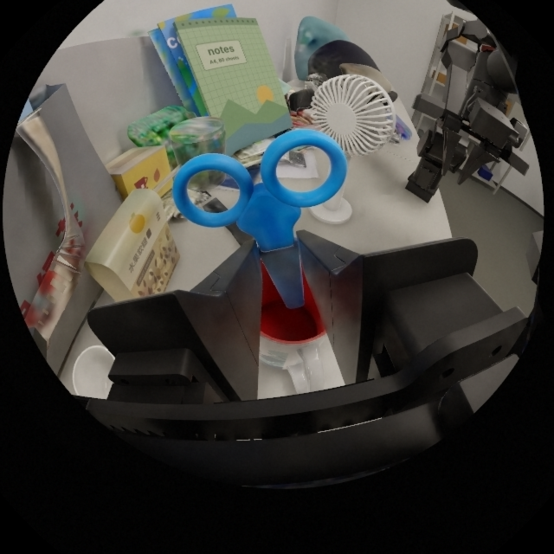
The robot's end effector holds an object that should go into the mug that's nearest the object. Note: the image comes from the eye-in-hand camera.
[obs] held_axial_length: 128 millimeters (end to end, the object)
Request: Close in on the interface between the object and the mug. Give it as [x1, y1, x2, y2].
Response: [190, 220, 390, 420]
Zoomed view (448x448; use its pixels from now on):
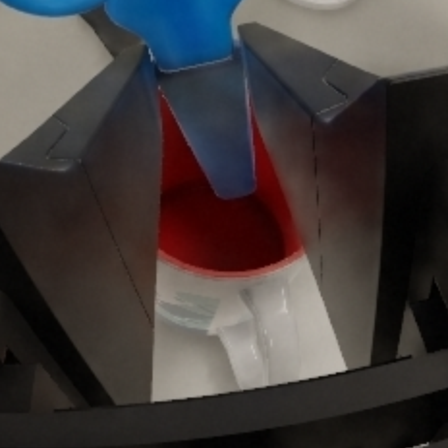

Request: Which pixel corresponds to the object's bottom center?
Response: (236, 190)

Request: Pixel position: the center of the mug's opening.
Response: (227, 161)

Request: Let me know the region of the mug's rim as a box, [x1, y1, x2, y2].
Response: [113, 72, 337, 271]

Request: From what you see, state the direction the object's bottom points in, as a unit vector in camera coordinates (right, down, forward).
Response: [0.19, 0.50, 0.85]

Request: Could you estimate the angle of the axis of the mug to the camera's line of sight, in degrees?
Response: 30°

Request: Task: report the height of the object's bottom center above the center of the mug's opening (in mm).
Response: 0.6 mm

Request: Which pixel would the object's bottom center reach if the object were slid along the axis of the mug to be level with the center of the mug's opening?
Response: (236, 191)

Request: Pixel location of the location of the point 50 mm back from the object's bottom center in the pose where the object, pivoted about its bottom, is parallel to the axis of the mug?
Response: (260, 101)

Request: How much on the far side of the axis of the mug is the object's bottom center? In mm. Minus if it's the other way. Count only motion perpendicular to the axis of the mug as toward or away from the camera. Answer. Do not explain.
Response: -10.1

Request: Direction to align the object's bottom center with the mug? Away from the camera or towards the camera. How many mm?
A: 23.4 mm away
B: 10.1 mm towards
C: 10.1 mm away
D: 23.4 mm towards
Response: C

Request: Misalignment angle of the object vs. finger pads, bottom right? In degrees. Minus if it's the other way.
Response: 2

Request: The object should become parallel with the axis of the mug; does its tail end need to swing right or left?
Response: Right

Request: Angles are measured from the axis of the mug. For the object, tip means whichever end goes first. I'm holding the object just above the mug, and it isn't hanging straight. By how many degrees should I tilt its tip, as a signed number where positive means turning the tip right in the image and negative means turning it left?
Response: -13°

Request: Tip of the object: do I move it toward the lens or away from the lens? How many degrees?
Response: Toward the lens, 6°
